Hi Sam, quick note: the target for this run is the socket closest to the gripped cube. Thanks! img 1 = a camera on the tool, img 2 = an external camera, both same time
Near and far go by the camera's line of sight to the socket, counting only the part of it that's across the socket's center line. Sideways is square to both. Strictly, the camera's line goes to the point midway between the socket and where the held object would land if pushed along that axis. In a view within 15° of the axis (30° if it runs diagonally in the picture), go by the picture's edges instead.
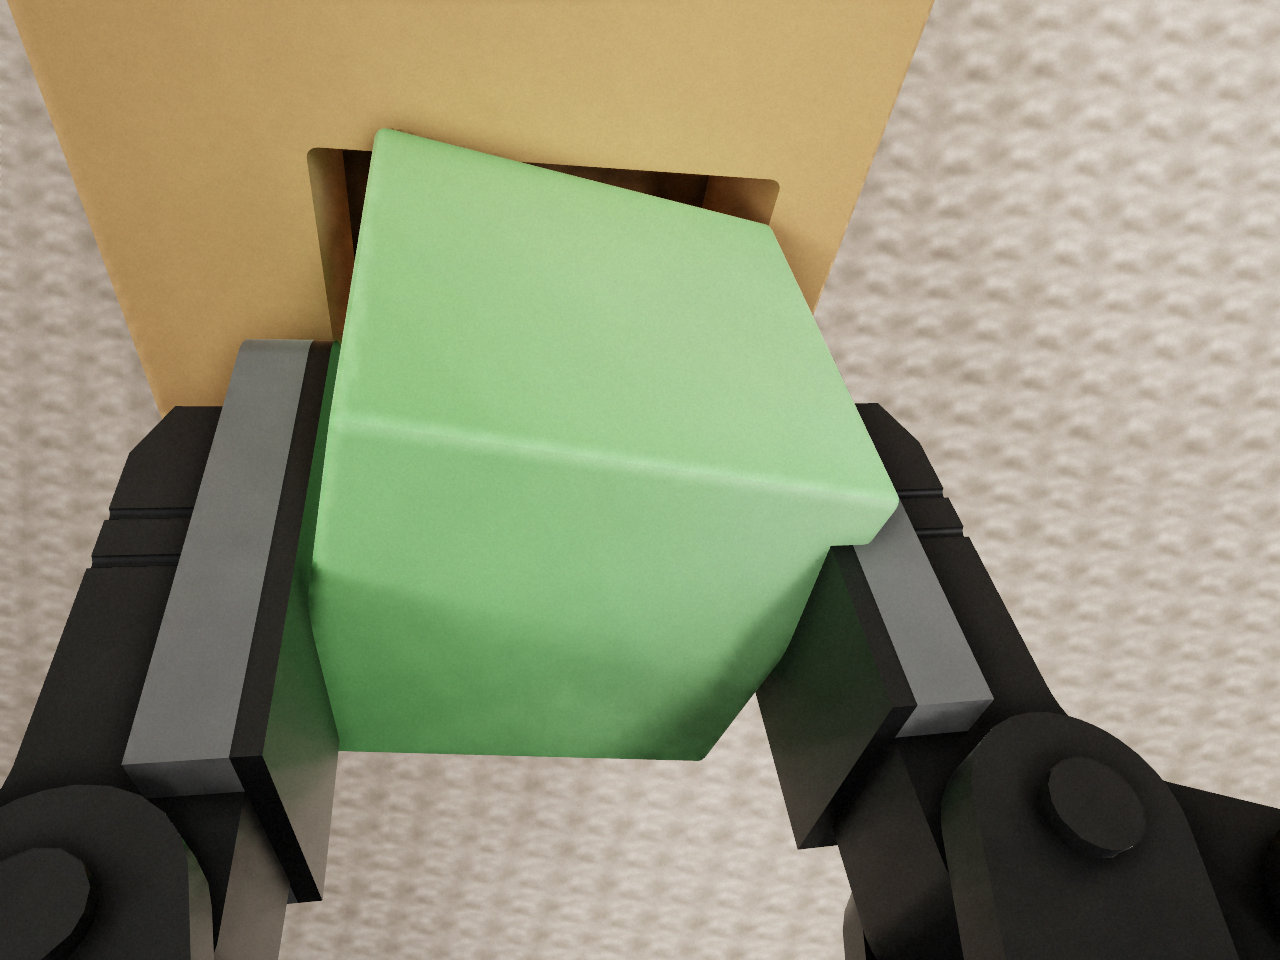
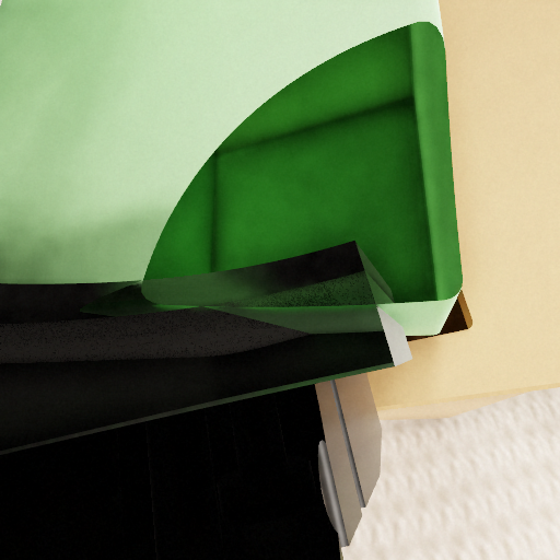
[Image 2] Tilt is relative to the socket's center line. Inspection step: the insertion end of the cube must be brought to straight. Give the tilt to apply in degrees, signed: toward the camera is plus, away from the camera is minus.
2.3°
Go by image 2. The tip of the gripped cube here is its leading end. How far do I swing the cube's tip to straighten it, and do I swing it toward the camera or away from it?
2.3°, toward the camera
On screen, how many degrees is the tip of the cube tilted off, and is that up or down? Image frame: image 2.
3.8°, down
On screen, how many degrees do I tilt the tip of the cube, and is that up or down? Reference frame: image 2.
3.8°, up
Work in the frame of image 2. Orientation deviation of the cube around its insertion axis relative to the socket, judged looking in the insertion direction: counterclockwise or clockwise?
clockwise
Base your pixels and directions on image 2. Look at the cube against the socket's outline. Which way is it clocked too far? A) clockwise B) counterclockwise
A
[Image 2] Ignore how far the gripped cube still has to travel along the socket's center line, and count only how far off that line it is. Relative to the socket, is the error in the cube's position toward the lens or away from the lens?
Toward the lens
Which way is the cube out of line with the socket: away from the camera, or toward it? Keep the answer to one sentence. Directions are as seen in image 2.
It is out of line toward the camera.
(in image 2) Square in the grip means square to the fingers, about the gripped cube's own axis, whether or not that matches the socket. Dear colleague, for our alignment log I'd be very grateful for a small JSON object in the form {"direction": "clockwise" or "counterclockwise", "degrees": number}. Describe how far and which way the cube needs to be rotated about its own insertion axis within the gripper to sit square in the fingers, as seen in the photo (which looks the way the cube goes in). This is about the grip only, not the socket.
{"direction": "counterclockwise", "degrees": 12.0}
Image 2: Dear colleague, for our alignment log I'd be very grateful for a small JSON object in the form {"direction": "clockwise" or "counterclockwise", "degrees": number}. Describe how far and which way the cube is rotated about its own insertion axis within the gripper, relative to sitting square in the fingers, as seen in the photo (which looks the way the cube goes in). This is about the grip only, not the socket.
{"direction": "clockwise", "degrees": 12.0}
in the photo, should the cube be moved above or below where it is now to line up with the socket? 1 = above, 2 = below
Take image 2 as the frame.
2
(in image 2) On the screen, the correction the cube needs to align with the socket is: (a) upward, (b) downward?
(b) downward
